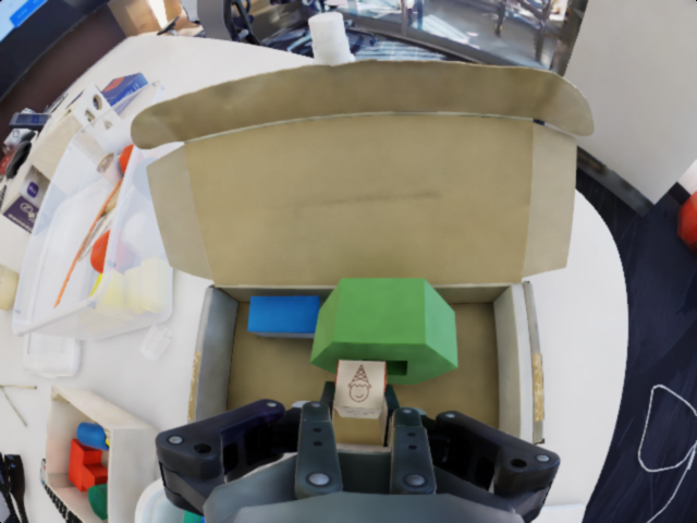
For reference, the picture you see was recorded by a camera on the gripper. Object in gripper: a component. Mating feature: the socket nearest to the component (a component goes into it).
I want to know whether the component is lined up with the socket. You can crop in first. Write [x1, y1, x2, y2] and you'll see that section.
[290, 320, 440, 470]
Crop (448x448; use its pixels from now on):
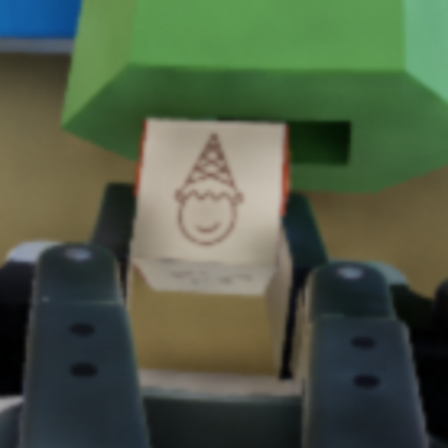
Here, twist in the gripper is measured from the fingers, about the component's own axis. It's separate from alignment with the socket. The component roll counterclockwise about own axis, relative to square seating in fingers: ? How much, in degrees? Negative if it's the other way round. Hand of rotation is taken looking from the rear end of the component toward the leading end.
9
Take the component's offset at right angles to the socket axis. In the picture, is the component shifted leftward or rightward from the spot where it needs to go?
It's shifted leftward.
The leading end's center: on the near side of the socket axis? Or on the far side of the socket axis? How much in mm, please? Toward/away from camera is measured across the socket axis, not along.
Hard to tell from this view: somewhere between 4.0 mm to the near side and 6.0 mm to the far side. A closer look or another angle would help.
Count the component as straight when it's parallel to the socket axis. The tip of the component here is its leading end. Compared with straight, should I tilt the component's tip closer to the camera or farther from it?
Closer to the camera.
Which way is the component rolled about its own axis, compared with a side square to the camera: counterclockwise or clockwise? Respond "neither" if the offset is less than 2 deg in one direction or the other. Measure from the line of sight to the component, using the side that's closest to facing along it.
Counterclockwise
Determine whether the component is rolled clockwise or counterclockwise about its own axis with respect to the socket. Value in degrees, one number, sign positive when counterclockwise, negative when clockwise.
-1
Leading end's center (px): x=221, y=147
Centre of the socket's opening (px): x=276, y=143
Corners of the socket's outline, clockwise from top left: x=194, y=116, x=352, y=121, x=348, y=165, x=212, y=161
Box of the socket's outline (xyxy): [194, 116, 352, 165]
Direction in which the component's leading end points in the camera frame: [0.10, -0.75, 0.65]
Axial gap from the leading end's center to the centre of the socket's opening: 2.4 mm
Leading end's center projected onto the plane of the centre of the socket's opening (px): x=222, y=136
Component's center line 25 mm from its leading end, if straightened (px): x=209, y=267
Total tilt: 4 deg
